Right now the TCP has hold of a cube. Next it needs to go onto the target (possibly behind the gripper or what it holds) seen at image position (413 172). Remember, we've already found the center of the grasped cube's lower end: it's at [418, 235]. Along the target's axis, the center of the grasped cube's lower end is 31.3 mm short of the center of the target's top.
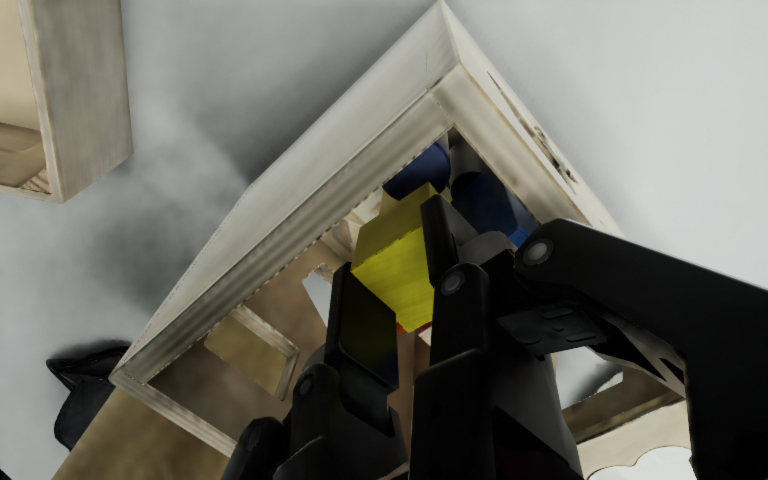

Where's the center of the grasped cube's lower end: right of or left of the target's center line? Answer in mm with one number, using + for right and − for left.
2.8
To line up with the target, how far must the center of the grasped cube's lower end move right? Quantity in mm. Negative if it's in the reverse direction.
-2.8
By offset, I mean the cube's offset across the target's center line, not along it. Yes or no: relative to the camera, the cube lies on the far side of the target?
Yes
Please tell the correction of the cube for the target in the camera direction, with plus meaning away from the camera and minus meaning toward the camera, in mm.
-10.1 mm
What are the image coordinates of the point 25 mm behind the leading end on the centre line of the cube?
[418, 276]
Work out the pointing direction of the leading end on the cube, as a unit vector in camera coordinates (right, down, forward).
[0.06, -0.49, 0.87]
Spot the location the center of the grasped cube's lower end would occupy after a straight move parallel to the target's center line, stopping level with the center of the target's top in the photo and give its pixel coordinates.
[419, 195]
